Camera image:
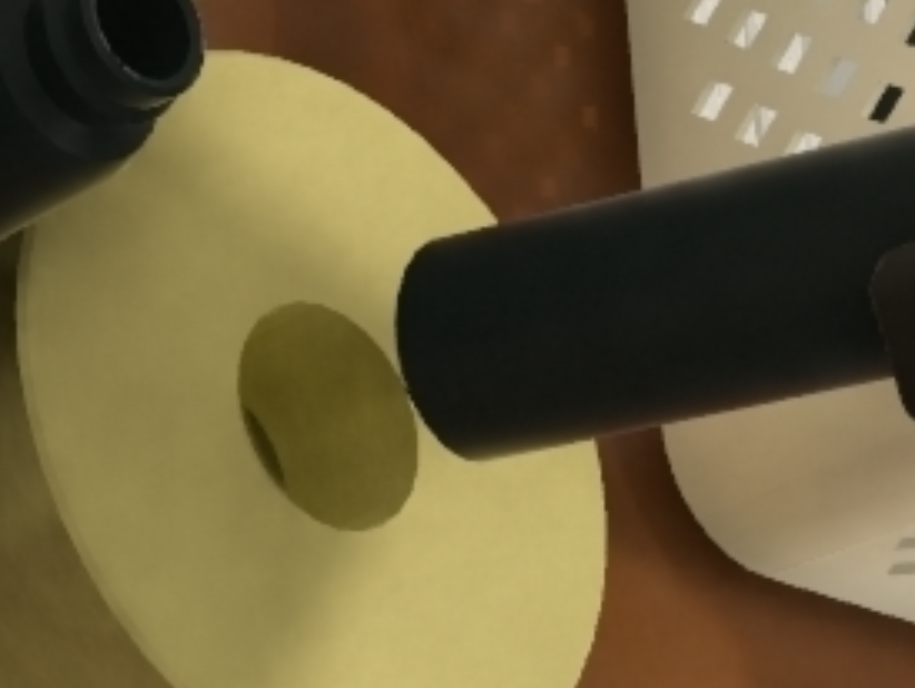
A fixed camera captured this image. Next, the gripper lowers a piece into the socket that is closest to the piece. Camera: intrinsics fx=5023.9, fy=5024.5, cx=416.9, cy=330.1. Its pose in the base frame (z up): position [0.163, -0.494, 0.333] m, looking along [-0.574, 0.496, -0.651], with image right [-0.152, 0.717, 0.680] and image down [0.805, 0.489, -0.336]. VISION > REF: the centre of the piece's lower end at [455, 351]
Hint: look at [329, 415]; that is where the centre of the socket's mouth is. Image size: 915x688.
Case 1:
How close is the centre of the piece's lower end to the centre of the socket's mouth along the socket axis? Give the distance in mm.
25.9 mm

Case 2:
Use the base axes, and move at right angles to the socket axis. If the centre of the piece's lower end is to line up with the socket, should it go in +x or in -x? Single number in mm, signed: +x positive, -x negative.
-8.4

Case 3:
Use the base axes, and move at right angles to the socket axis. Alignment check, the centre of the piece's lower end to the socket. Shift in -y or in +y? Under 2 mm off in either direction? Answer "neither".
+y

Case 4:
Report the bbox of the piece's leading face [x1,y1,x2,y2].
[387, 238, 521, 464]

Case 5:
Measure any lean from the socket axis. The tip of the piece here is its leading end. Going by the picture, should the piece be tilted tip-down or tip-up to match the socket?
tip-down

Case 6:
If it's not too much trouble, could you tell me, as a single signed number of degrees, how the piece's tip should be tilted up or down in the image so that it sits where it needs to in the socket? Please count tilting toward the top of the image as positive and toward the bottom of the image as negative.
-11°

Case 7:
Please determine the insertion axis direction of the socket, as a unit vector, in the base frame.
[0.00, 0.00, -1.00]

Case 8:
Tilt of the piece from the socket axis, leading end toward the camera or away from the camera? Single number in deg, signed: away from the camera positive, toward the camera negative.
-6

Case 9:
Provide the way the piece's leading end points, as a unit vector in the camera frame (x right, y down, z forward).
[-0.81, 0.18, 0.56]

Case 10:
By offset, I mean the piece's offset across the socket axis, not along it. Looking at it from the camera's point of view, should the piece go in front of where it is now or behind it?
behind

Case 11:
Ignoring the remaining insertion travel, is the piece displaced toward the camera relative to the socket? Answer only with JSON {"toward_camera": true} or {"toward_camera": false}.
{"toward_camera": true}

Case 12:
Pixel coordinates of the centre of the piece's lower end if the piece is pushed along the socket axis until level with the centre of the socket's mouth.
[247, 452]

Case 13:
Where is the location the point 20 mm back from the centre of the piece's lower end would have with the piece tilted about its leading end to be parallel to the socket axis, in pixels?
[628, 267]

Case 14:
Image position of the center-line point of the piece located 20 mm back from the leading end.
[659, 305]

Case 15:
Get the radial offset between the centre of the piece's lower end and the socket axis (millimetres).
11.4
